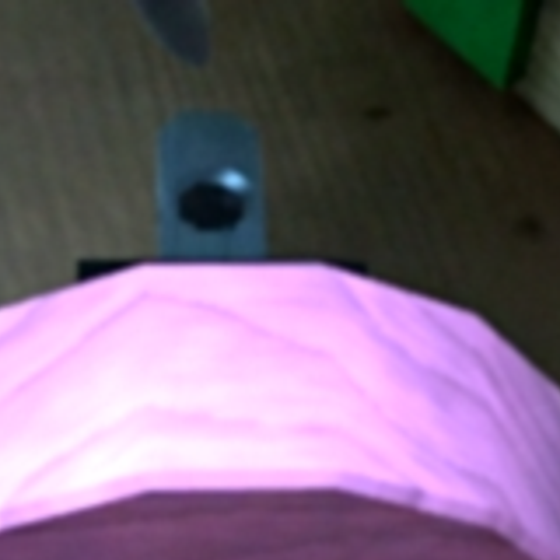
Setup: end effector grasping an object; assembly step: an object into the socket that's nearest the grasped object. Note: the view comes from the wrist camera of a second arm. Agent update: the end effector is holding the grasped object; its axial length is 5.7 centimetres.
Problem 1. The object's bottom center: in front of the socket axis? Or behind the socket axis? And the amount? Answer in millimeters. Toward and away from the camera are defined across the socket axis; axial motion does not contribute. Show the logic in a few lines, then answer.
Bottom at (200, 56), socket at (211, 199)
Gap along the axis ≈ 13.9 mm
Pushed straight in, it lands at (198, 171)
Its miss has a component of 27.9 px away from the viewer
Scale that way ≈ 7.01 px/mm
Offset = 27.9 / 7.01 = 4.0 mm
Answer: 4.0 mm behind
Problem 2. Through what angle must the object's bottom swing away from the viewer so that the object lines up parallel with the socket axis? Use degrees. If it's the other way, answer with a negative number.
-24
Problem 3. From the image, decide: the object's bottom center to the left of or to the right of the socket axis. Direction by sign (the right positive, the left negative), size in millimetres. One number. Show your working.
Bottom at (200, 56), socket at (211, 199)
Gap along the axis ≈ 13.9 mm
Pushed straight in, it lands at (198, 171)
Its miss has a component of 14.5 px to the left
Scale that way ≈ 9.51 px/mm
Offset = 14.5 / 9.51 = 1.5 mm
Answer: -1.5
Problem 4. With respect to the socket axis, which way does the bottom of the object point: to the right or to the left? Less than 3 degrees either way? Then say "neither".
Right
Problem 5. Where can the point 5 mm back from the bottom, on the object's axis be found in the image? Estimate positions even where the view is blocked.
(185, 30)
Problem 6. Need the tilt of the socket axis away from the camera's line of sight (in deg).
47
